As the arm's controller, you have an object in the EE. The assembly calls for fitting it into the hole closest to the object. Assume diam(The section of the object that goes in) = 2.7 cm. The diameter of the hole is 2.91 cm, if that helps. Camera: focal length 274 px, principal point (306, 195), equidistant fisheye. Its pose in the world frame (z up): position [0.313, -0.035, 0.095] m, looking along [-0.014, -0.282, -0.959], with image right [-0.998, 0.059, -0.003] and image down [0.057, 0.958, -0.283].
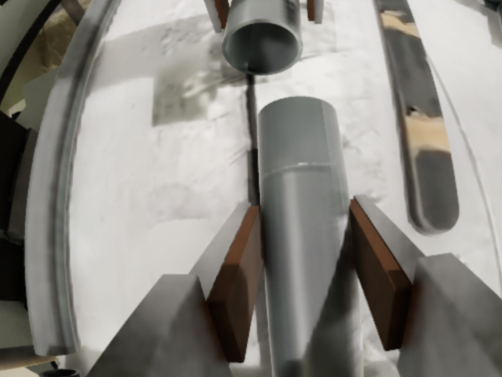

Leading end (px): (297, 118)
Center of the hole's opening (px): (262, 49)
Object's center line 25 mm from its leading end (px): (301, 190)
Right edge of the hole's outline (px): (298, 48)
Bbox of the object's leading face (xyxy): [257, 95, 336, 136]
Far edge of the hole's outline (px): (263, 72)
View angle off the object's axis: 59.4°
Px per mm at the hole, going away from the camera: 1.7
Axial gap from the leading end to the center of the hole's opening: 35 mm
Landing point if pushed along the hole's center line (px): (293, 46)
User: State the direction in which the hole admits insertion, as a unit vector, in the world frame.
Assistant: [0.00, -1.00, 0.02]
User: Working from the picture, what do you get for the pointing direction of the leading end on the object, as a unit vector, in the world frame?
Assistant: [0.01, -1.00, 0.03]
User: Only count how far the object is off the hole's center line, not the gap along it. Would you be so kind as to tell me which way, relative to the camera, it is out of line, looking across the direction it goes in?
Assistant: Toward the camera
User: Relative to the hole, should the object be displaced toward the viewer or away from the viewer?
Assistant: Away from the viewer
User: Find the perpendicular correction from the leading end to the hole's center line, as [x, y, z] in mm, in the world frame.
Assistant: [12.6, 0.0, -0.1]
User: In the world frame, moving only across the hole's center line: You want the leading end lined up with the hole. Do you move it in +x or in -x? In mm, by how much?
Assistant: +x, 13 mm
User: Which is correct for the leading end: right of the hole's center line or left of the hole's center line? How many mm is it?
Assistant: Right, 13 mm
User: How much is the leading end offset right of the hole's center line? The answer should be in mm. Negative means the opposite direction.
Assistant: +13
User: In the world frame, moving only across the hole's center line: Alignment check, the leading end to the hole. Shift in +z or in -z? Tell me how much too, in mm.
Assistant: 0 mm
